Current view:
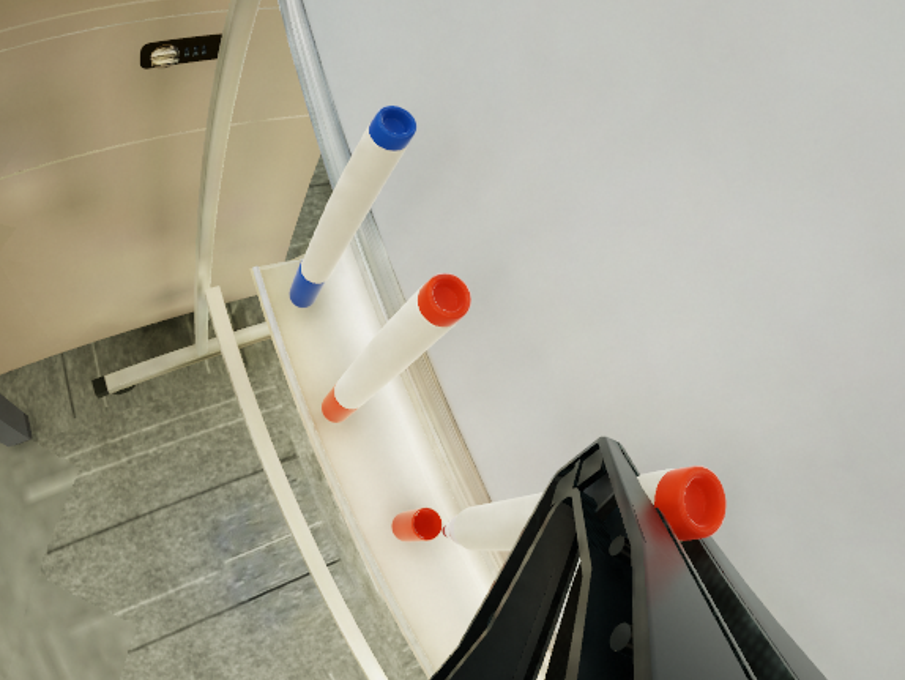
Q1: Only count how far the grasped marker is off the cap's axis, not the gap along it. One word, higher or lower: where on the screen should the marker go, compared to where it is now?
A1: higher

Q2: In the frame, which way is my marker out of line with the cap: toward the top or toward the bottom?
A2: bottom

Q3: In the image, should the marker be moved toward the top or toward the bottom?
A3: Top

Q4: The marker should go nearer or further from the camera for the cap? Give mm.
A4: Further, 3.6 mm.

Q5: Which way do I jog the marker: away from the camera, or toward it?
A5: away
